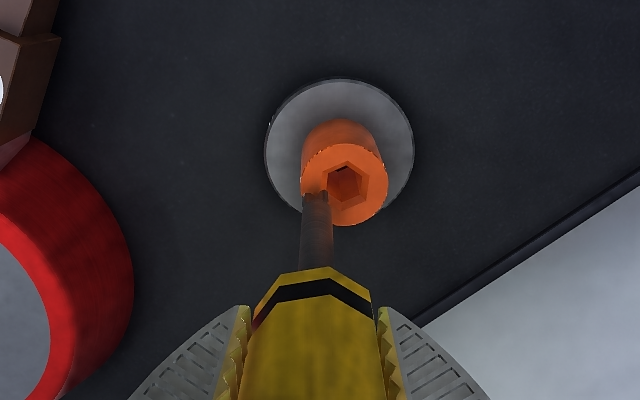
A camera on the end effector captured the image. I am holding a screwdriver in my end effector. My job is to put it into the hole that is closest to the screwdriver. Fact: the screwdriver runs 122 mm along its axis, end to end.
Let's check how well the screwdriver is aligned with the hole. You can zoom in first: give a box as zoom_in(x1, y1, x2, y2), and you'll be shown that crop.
zoom_in(210, 110, 390, 290)
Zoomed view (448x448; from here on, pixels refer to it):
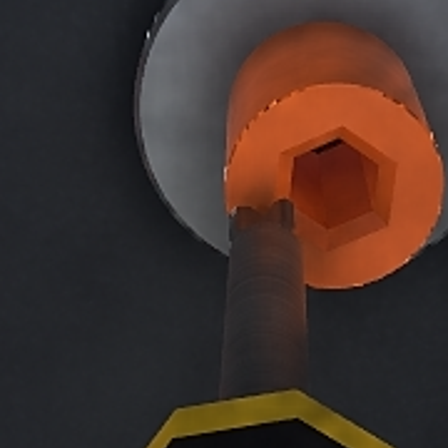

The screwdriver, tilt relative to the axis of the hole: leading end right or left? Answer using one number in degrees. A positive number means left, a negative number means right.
-0.9

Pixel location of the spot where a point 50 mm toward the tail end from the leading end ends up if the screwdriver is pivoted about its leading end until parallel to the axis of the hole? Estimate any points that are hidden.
(272, 426)

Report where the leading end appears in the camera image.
(266, 225)

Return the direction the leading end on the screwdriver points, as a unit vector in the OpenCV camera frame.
[0.00, -0.38, 0.92]

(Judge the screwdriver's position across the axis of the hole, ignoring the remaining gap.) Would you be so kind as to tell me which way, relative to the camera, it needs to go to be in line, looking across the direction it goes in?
Toward the camera

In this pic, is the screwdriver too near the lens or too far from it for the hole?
Too far

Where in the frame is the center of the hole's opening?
(334, 190)

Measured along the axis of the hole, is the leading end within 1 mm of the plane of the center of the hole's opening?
yes

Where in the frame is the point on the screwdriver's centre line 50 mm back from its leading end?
(264, 426)

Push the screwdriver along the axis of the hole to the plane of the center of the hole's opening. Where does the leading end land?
(266, 224)

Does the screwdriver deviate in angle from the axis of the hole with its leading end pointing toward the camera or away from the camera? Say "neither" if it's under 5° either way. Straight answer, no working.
neither
